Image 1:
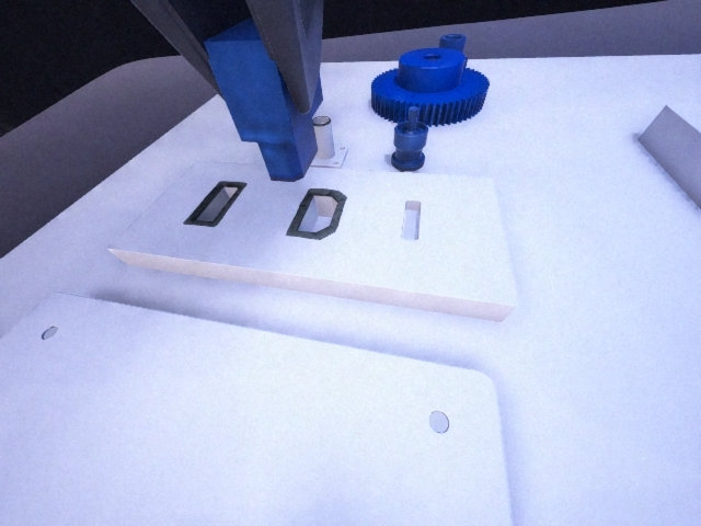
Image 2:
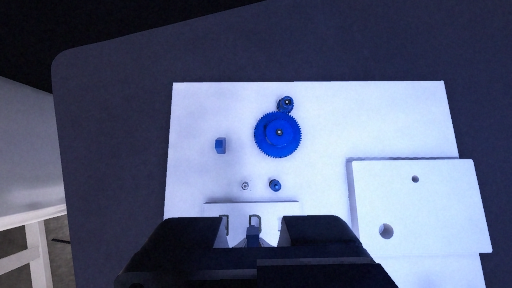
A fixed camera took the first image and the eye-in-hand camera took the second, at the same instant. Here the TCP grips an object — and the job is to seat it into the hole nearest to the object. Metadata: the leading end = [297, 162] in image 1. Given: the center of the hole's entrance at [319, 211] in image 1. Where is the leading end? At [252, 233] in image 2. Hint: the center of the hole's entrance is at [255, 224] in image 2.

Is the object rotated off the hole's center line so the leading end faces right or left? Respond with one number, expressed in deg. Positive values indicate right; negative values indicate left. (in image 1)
0
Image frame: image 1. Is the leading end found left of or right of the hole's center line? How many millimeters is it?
left, 3 mm
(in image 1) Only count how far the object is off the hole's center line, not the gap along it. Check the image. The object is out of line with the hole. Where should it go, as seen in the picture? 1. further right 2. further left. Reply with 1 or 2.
1
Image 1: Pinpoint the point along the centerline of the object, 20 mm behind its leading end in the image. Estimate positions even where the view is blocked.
[273, 70]
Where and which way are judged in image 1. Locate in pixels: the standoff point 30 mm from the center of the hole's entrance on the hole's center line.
[297, 109]
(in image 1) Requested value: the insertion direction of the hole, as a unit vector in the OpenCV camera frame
[0.07, 0.61, 0.79]
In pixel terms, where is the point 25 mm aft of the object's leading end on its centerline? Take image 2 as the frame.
[252, 246]
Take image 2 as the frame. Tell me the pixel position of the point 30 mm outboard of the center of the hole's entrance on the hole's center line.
[255, 237]
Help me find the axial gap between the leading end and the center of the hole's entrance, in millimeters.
18 mm
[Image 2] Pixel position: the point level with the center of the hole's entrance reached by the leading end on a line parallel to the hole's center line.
[253, 226]
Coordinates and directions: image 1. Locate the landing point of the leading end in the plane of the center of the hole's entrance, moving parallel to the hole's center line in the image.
[310, 214]
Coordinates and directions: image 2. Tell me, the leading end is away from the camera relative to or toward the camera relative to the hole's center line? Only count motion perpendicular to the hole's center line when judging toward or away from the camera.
away
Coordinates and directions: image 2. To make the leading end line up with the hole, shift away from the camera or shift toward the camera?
toward
